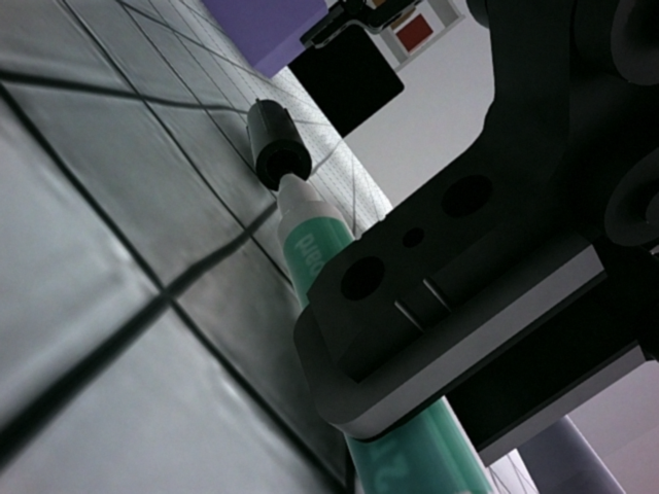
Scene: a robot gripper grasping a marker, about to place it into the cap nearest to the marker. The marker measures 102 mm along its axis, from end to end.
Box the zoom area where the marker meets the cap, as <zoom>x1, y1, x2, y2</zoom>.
<zoom>210, 120, 330, 240</zoom>
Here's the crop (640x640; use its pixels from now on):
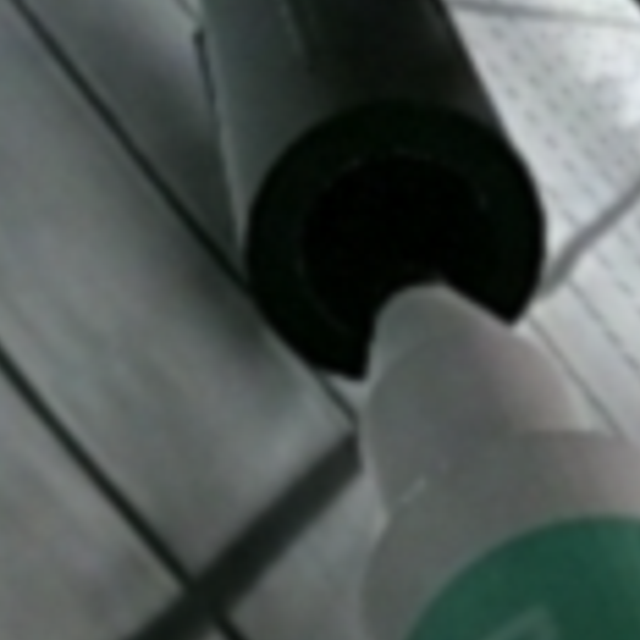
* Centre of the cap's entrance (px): (398, 249)
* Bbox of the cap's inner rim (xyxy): [300, 156, 495, 339]
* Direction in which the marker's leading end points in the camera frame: [-0.26, -0.55, 0.79]
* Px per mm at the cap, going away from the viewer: 17.8
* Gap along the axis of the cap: 8 mm
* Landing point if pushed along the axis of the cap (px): (388, 240)

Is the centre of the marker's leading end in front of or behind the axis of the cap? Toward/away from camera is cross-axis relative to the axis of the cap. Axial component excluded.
In front

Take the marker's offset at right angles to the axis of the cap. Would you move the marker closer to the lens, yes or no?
No

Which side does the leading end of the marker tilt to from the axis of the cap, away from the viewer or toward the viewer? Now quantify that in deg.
3° toward

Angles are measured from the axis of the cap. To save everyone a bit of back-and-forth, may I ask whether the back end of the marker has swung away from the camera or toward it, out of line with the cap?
Away

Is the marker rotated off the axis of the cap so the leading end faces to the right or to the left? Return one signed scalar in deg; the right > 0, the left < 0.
-2

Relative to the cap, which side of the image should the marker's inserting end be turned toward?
Right
